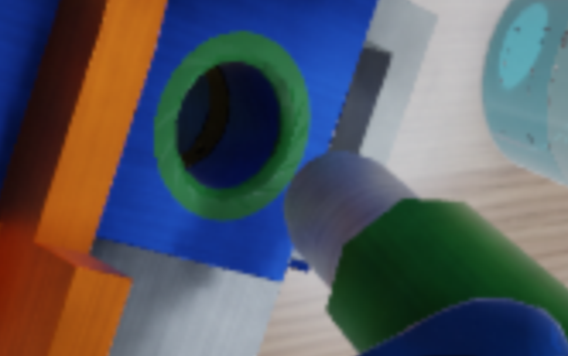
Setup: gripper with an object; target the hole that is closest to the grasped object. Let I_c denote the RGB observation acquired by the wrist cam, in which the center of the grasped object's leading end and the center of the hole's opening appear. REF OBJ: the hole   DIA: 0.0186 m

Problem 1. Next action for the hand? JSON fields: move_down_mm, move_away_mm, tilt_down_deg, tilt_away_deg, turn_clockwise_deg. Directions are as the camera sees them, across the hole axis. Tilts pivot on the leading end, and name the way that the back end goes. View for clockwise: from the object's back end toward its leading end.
{"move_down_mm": -4.6, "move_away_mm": -9.8, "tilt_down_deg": -14, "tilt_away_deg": 8, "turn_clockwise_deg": 0}

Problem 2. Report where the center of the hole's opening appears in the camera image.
(235,129)

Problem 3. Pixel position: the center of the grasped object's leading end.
(328,197)

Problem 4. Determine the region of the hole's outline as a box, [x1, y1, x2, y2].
[177, 58, 290, 195]

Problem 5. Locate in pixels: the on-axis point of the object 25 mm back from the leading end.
(414,283)

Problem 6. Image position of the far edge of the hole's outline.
(286,148)

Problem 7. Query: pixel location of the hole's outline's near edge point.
(180,108)

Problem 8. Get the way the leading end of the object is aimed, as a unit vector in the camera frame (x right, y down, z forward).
[-0.45, -0.52, 0.73]

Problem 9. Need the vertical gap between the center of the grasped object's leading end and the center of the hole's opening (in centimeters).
1.3 cm

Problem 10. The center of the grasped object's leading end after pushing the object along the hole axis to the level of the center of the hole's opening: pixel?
(275,177)
